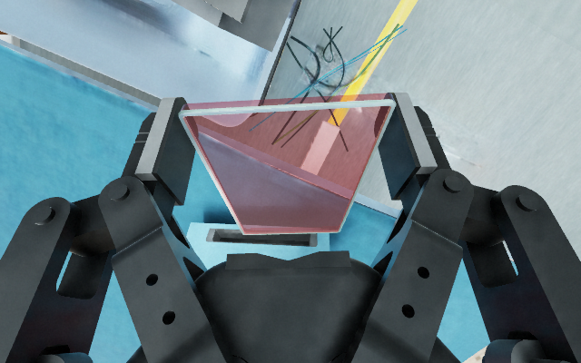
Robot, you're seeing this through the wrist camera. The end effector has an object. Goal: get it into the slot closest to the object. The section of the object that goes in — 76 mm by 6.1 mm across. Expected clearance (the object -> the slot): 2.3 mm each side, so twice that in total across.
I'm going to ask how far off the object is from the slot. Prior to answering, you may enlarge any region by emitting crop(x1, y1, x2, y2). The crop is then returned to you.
crop(160, 30, 430, 300)
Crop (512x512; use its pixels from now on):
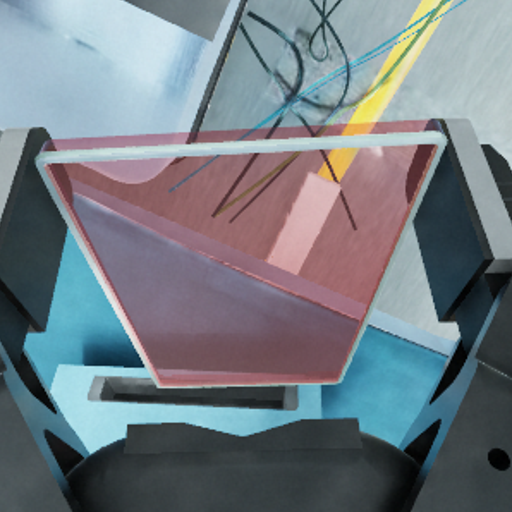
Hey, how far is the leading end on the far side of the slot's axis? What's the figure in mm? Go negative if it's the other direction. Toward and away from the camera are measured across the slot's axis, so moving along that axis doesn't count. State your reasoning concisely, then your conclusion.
Leading end at (249, 380), slot at (193, 392)
Gap along the axis ≈ 13.9 mm
Pushed straight in, it lands at (249, 394)
Its miss has a component of 9.5 px toward the camera
Scale that way ≈ 2.15 px/mm
Offset = 9.5 / 2.15 = 4.4 mm
Answer: -4.4
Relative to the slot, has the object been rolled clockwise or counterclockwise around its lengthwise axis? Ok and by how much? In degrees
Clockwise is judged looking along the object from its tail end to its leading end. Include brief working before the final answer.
Across its leading end, its midline runs from (160, 382) to (339, 378)
Matched to the slot, that would run from (160, 377) to (340, 383)
So it's rolled about 4° counterclockwise
Answer: counterclockwise, 4 degrees
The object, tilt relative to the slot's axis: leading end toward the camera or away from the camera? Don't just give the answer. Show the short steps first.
Leading end at (249, 380)
50 mm back along its center line: (246, 321)
If it were straight, that would be at (249, 314)
The difference has a component of 6.5 px toward the camera
At about 2.61 px/mm, that's 6.5 / 2.61 = 2.5 mm
Its tail end leans asin(2.5 / 50) = 3° that way, so its leading end points away from the camera
Answer: away
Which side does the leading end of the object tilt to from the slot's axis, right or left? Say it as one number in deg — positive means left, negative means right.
-1
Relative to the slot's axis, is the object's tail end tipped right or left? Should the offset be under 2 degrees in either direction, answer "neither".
neither
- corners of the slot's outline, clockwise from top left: (104, 377), (285, 385), (285, 408), (98, 400)
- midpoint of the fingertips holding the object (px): (238, 144)
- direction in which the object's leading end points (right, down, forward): [0.02, 0.55, 0.84]
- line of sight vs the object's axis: 22 degrees
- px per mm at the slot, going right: 2.3
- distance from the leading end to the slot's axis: 24.8 mm
